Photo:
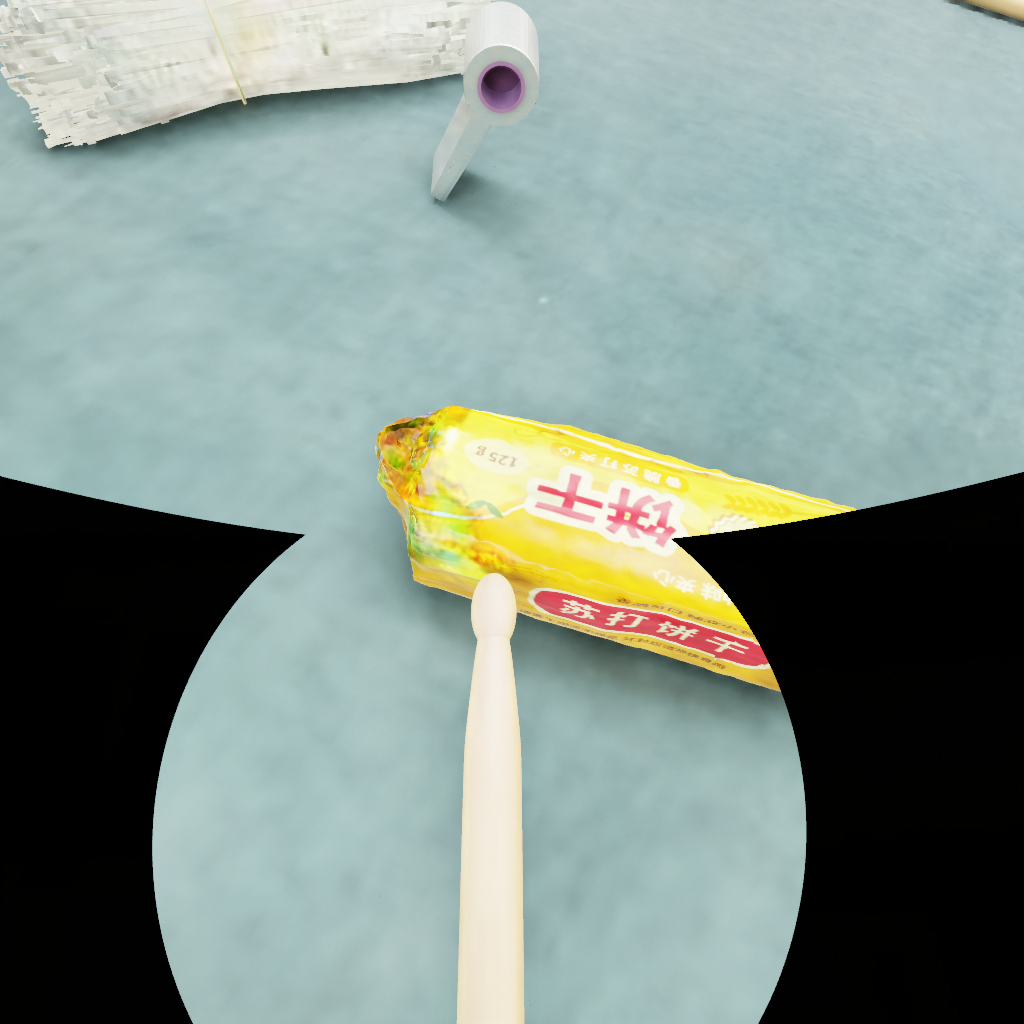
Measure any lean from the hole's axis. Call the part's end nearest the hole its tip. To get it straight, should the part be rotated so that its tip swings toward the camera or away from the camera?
Toward the camera
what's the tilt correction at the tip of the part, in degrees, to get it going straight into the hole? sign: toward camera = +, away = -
+1.5°
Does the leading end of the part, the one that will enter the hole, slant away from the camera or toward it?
away
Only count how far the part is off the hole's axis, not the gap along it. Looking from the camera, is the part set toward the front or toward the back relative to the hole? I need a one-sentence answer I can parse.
It is set toward the back.
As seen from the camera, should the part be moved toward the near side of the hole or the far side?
near
